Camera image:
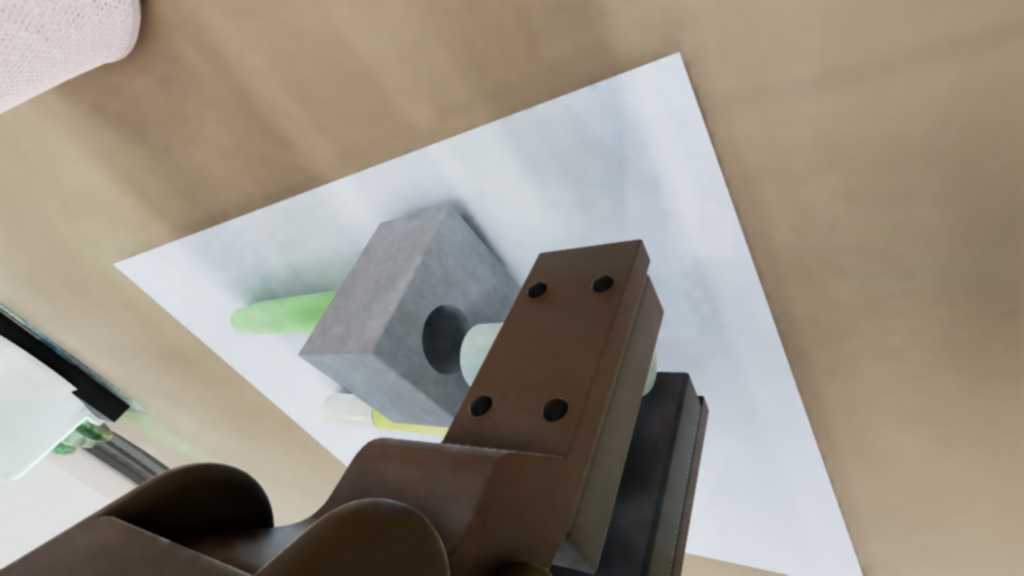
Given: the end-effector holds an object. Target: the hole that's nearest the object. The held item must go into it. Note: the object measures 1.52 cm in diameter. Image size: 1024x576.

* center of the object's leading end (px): [481, 357]
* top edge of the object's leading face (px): [480, 324]
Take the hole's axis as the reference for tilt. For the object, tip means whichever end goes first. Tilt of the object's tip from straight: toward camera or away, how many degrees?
Toward, 3.3°
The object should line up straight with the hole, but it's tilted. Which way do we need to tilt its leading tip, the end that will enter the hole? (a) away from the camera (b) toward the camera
a
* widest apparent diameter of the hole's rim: 70 px
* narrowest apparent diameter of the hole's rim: 50 px
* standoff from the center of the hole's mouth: 10.2 mm
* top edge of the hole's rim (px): [447, 304]
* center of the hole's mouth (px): [448, 339]
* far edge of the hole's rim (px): [472, 339]
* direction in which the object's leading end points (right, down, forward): [-0.82, 0.08, 0.57]
